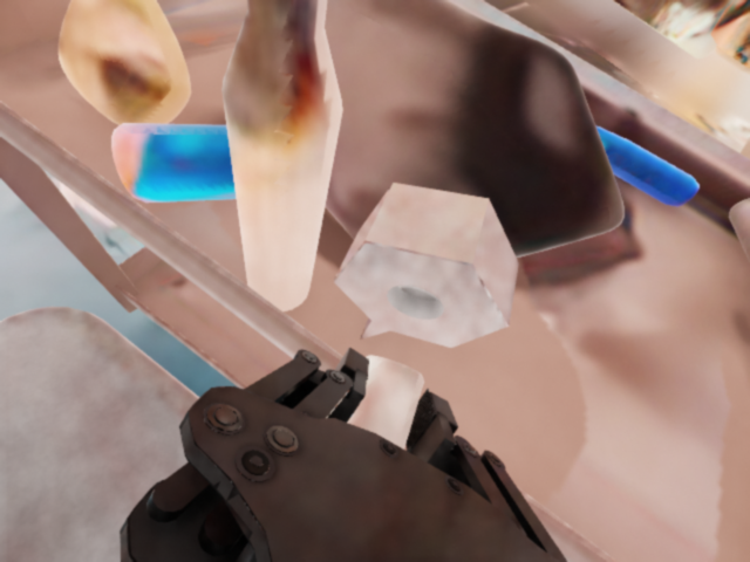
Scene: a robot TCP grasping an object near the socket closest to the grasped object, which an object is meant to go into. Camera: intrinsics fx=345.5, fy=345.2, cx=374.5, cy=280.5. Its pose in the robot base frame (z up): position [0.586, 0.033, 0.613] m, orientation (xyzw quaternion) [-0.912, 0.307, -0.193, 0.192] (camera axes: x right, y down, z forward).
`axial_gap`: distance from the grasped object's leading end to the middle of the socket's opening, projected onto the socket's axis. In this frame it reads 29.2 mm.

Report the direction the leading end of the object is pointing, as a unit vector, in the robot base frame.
[0.84, 0.51, 0.19]
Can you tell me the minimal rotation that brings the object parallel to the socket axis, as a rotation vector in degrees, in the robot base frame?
[-5, 9, -2]
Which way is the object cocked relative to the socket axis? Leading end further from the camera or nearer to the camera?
nearer
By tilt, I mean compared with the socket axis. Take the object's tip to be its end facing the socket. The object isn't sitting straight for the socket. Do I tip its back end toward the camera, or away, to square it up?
Toward
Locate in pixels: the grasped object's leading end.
[394, 366]
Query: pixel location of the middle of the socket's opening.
[414, 303]
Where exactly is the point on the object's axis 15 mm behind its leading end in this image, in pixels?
[381, 405]
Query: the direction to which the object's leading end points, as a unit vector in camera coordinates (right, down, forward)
[0.34, -0.87, 0.35]
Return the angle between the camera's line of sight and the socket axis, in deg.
60
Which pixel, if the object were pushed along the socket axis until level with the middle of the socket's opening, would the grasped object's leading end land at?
[415, 303]
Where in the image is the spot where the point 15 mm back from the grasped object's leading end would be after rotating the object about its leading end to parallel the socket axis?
[381, 404]
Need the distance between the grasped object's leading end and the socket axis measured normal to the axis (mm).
1
